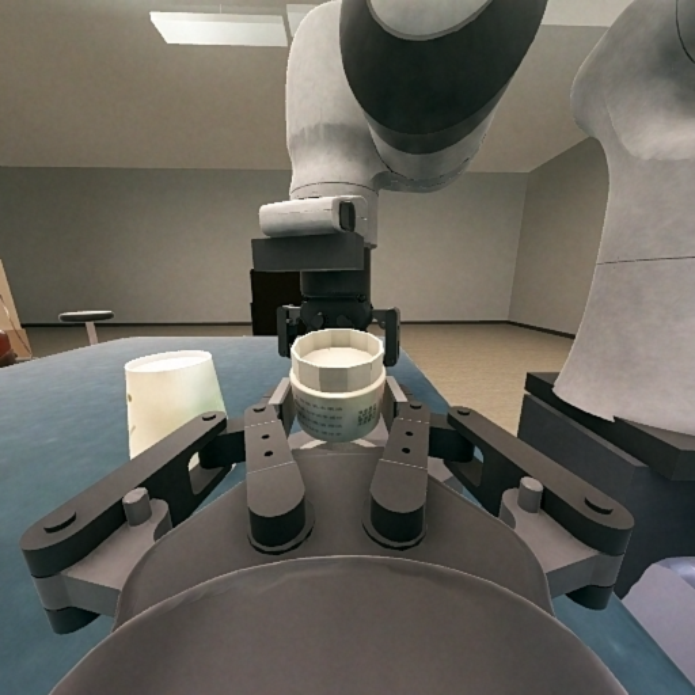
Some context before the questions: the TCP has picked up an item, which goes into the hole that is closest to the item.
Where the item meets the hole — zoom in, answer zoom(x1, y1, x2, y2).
zoom(220, 320, 490, 590)
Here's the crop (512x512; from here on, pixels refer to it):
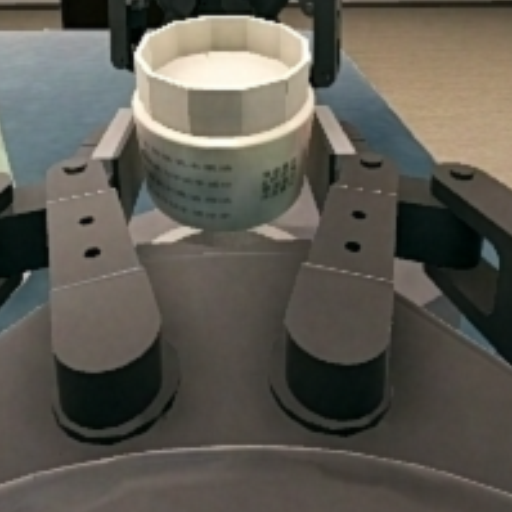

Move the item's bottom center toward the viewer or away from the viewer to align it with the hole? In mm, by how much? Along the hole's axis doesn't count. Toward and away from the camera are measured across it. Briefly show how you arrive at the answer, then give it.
Bottom at (225, 175), hole at (224, 276)
Gap along the axis ≈ 36.2 mm
Pushed straight in, it lands at (226, 276)
Its miss has a component of 0.2 px toward the viewer
Scale that way ≈ 2.05 px/mm
Offset = 0.2 / 2.05 = 0.1 mm
So: Away, 0.1 mm

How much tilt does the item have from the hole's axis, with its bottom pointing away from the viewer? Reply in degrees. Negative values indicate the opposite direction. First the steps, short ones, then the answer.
If it were straight, the item would be seen about 62° from end-on
It's seen about 51° from end-on
Its upper end leans 62 - 51 = 11° toward the viewer, so its bottom points away from the viewer
So: 11

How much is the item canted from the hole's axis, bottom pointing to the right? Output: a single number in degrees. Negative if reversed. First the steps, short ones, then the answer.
Bottom at (225, 175)
30 mm back along its center line: (224, 91)
If it were straight, that would be at (224, 83)
The difference has a component of 0.5 px to the left
At about 3.44 px/mm, that's 0.5 / 3.44 = 0.1 mm
Its upper end leans asin(0.1 / 30) = 0° that way
So: 0

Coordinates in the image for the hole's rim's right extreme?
(305, 273)

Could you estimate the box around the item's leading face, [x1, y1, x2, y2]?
[146, 130, 303, 234]

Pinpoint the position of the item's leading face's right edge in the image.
(303, 173)

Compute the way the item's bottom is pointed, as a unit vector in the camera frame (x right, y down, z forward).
[0.00, 0.90, 0.43]

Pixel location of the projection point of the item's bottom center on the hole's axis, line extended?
(223, 175)
